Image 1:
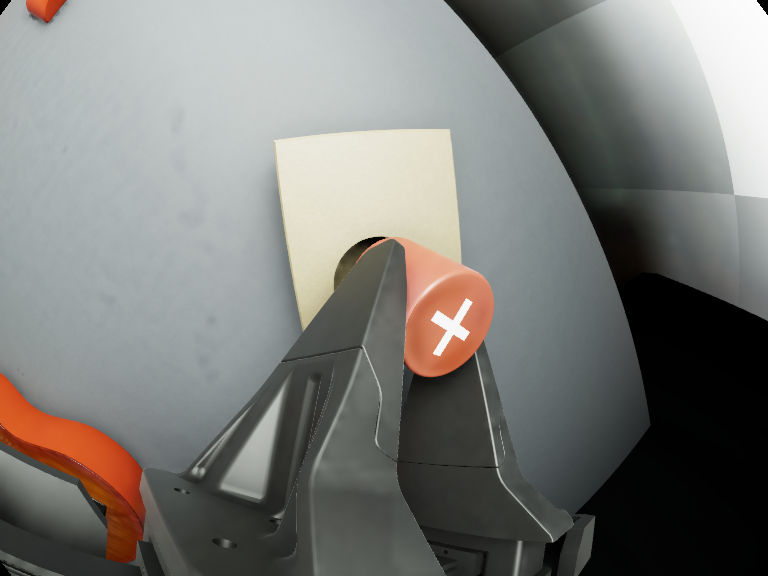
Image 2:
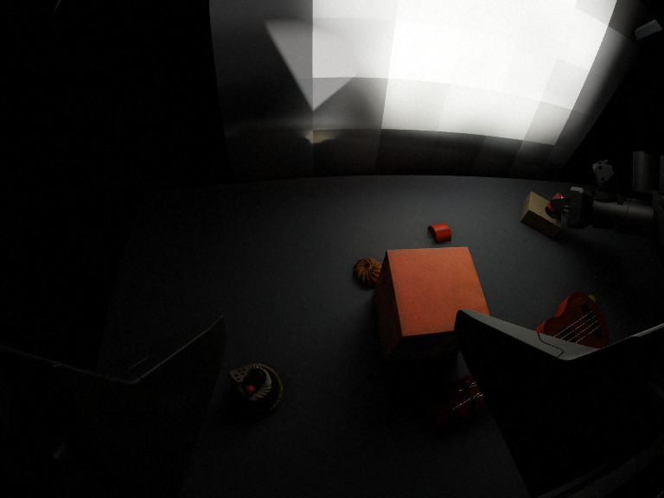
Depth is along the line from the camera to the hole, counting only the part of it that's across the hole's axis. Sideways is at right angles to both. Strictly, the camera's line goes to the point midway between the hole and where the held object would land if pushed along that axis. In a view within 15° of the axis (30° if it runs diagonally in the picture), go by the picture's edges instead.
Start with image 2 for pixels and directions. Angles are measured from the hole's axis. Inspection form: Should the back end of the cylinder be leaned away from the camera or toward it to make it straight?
The back end should be leaned 14° toward the camera.
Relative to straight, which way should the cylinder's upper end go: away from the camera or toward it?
Its upper end should go toward the camera.
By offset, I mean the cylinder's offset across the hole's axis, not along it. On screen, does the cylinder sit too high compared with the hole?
Yes
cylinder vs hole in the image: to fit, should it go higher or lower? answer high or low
low
